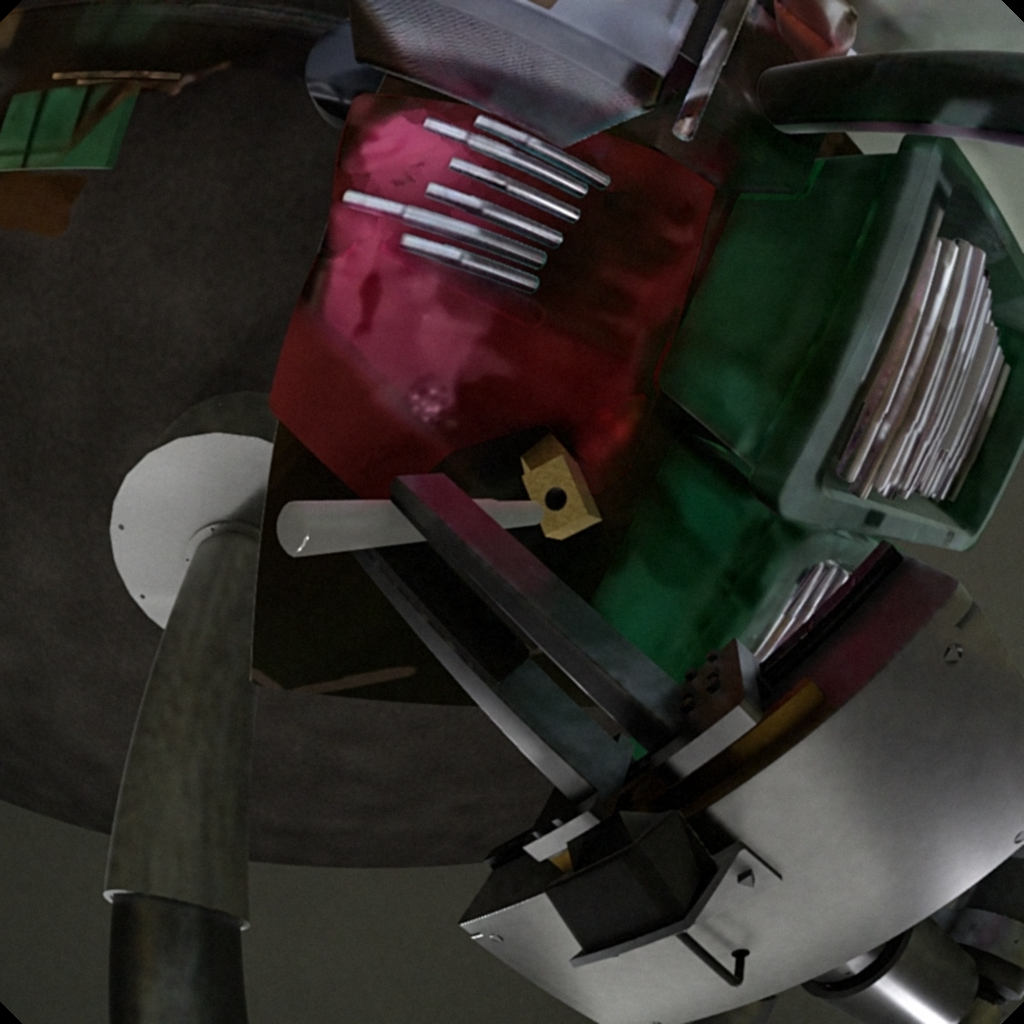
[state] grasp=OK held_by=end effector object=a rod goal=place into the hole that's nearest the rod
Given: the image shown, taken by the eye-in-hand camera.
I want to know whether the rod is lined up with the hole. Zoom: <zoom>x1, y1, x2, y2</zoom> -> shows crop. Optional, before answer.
<zoom>470, 460, 570, 560</zoom>
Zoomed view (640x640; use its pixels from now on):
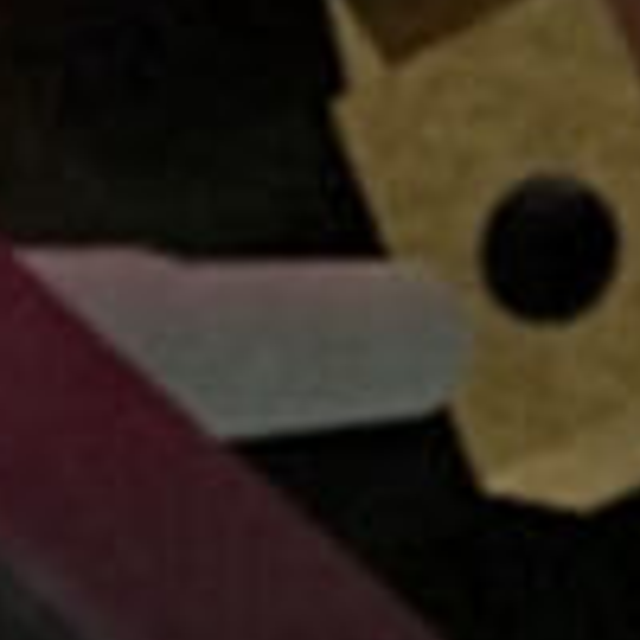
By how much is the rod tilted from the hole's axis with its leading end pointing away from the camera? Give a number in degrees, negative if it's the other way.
3
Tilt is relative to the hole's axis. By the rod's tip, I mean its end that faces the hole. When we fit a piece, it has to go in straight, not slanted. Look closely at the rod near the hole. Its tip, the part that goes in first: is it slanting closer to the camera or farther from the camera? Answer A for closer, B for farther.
B
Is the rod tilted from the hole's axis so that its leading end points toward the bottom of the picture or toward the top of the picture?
up
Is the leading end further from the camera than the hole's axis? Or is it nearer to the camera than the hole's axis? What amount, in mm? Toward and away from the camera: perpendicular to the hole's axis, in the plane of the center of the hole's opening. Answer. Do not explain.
3.9 mm nearer
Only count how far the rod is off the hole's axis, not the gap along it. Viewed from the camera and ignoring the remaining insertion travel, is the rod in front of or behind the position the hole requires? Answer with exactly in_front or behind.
in_front
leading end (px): (411, 338)
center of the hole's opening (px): (548, 250)
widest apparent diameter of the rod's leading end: 152 px
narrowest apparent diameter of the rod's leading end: 137 px
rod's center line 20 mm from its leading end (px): (275, 347)
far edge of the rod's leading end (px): (344, 315)
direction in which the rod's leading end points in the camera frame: [0.44, -0.03, 0.90]
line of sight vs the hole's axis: 23°
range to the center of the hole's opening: 23.0 cm
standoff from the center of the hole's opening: 25.9 mm
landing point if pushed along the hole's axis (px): (554, 381)
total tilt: 8°
